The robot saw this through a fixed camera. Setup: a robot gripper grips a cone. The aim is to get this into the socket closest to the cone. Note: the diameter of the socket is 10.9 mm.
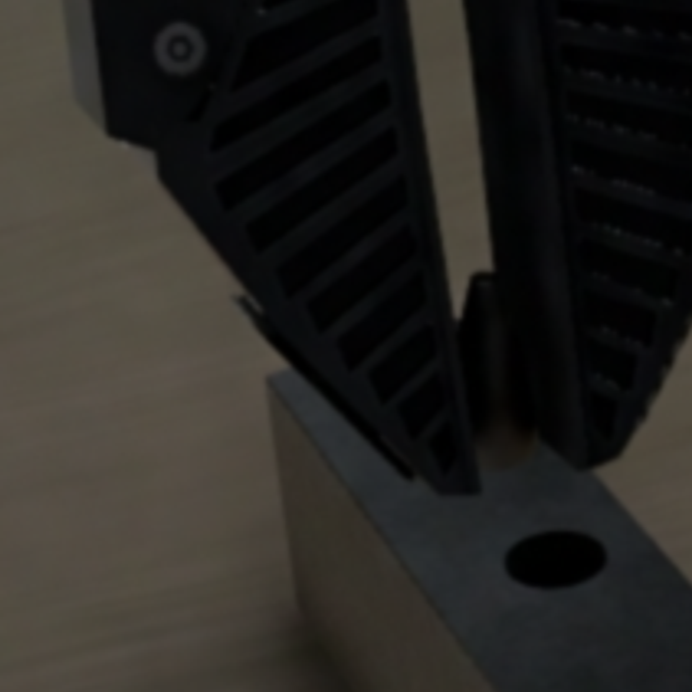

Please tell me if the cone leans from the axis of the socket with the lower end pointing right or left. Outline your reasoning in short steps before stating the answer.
Lower end at [492, 444]
20 mm back along its center line: [483, 277]
If it were straight, that would be at [476, 269]
The difference has a component of 6.5 px right
At about 10.28 px/mm, that's 6.5 / 10.28 = 0.6 mm
Its top leans asin(0.6 / 20) = 2° that way, so its lower end points left
Answer: left
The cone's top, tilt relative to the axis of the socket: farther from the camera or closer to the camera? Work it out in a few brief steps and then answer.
Lower end at [492, 444]
20 mm back along its center line: [483, 277]
If it were straight, that would be at [476, 269]
The difference has a component of 7.8 px closer to the camera
At about 4.92 px/mm, that's 7.8 / 4.92 = 1.6 mm
Its top leans asin(1.6 / 20) = 5° that way, so its lower end points farther from the camera
Answer: closer
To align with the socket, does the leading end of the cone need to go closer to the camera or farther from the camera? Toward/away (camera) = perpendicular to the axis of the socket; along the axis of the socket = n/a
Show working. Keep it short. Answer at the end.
Lower end at [492, 444], socket at [555, 559]
Gap along the axis ≈ 15.4 mm
Pushed straight in, it lands at [503, 569]
Its miss has a component of 5.0 px closer to the camera
Scale that way ≈ 5.27 px/mm
Offset = 5.0 / 5.27 = 0.9 mm
Answer: farther
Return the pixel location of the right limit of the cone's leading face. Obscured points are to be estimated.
[537, 440]
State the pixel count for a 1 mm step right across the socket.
9.6
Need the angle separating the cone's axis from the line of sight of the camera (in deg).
54 deg
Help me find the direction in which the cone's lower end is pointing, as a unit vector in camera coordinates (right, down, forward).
[0.12, 0.71, 0.69]
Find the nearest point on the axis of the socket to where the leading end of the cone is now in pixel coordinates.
[545, 434]
